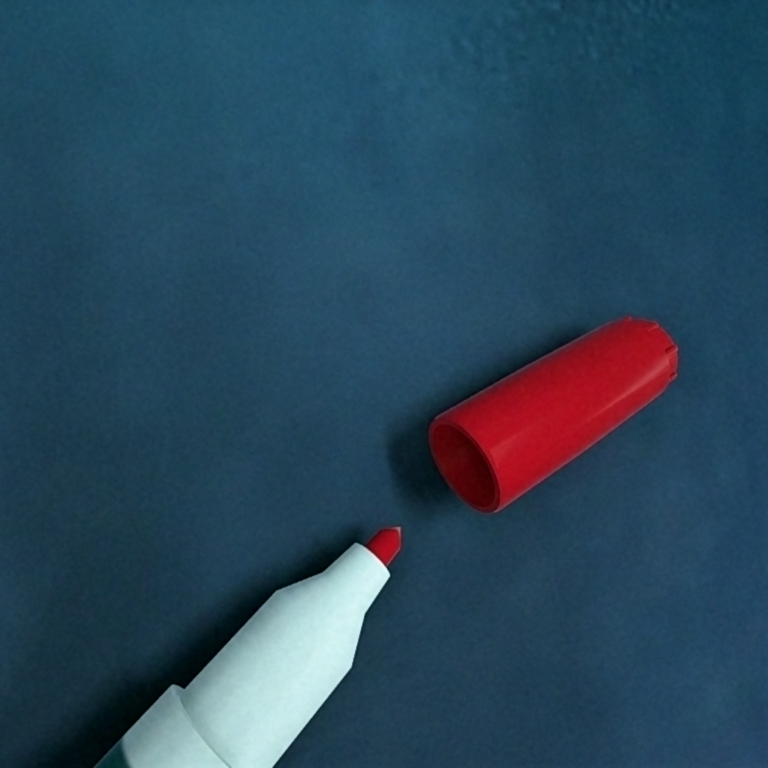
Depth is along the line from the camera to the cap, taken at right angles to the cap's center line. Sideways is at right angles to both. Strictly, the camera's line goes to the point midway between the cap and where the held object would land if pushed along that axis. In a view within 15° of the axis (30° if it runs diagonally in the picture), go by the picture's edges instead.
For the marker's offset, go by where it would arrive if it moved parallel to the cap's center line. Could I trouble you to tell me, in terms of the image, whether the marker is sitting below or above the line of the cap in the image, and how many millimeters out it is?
Below, 2.7 mm

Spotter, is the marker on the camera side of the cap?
No

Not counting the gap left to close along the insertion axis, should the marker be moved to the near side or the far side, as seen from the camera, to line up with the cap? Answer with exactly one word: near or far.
near

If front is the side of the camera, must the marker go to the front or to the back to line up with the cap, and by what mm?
To the front, 3.8 mm.

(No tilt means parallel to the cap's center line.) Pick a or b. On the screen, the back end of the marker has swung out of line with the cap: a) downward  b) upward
a

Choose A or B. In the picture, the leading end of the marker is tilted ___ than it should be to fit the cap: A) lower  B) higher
B

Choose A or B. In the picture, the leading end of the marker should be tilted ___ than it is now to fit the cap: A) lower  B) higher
A
